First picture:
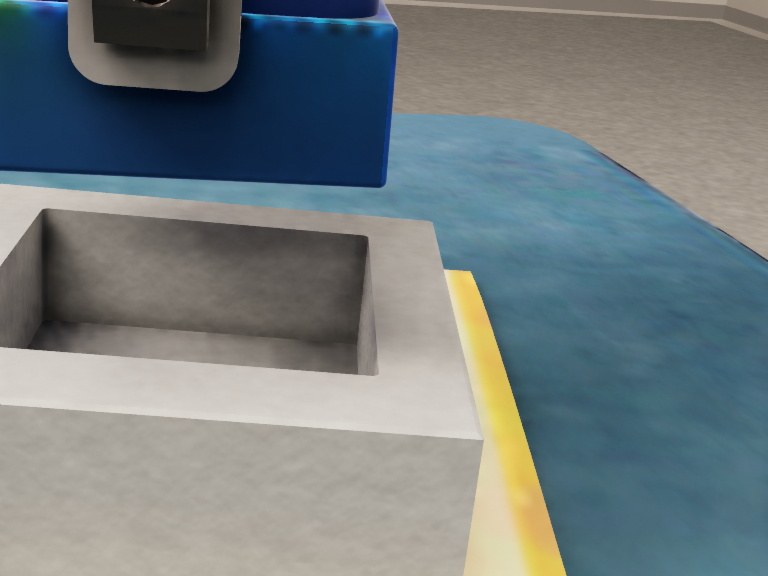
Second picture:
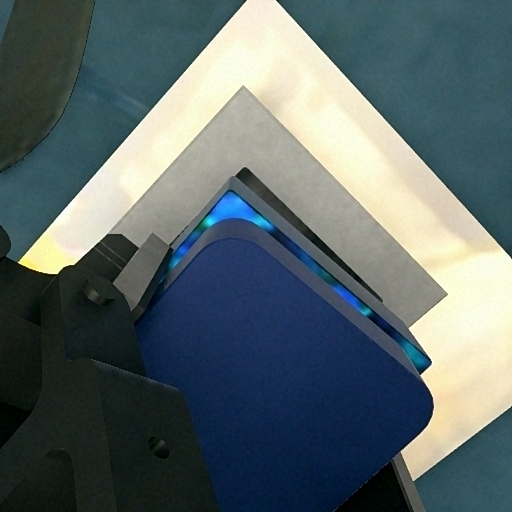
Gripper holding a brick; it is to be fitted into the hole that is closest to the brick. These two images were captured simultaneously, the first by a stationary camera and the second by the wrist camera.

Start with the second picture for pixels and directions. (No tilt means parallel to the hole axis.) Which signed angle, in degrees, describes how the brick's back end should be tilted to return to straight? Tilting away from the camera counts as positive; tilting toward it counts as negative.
+2°
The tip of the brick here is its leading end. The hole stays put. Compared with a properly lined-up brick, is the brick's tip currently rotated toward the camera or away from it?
The tip is rotated 2° away from the camera.
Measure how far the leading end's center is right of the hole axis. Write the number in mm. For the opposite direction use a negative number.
-0.4
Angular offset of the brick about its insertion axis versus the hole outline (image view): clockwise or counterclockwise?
counterclockwise
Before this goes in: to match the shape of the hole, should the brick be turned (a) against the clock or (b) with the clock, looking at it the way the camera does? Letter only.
b
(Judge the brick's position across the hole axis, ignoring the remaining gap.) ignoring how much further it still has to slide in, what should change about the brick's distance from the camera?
make it farther
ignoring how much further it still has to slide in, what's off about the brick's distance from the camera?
it's too close
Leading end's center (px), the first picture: [180, 122]
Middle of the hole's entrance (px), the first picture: [188, 281]
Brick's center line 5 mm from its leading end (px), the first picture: [180, 93]
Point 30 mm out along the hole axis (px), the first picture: [196, 115]
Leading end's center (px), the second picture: [245, 333]
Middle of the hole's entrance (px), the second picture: [247, 303]
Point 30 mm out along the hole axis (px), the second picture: [246, 346]
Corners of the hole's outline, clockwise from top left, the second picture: [244, 165], [384, 301], [250, 419], [110, 305]
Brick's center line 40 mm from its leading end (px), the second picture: [245, 418]
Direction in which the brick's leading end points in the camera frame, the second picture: [-0.02, -0.29, 0.96]
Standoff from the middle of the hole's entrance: 29.2 mm
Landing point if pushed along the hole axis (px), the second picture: [246, 293]
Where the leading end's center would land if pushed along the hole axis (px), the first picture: [173, 285]
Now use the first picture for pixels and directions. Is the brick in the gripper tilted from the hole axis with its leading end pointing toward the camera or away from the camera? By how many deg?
Away, 1°
